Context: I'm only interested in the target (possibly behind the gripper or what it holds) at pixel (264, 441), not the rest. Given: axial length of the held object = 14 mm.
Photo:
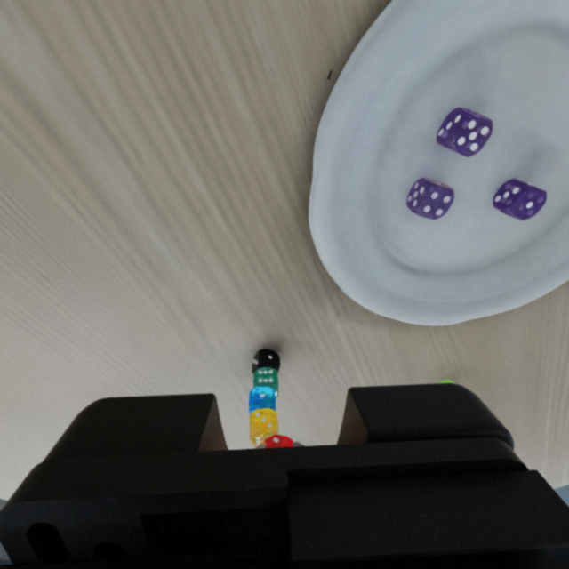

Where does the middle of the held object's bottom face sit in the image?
(277, 444)
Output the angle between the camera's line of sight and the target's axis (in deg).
61.1°
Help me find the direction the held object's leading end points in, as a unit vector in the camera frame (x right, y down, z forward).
[-0.05, -0.38, 0.92]
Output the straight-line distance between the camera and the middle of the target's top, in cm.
17.1 cm
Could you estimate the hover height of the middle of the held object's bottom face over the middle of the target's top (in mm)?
2.0 mm
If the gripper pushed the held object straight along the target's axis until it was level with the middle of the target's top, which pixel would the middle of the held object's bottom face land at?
(277, 440)
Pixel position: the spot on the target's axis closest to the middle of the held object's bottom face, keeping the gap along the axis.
(264, 445)
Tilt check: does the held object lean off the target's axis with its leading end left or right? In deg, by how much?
right, 0.9°
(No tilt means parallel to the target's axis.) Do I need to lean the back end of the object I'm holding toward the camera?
No.
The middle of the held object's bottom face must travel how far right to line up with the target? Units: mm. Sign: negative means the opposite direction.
-6.4
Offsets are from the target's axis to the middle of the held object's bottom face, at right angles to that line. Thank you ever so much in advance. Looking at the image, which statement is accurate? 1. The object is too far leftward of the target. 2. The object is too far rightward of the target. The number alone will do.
2
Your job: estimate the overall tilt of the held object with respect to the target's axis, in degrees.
12.5°
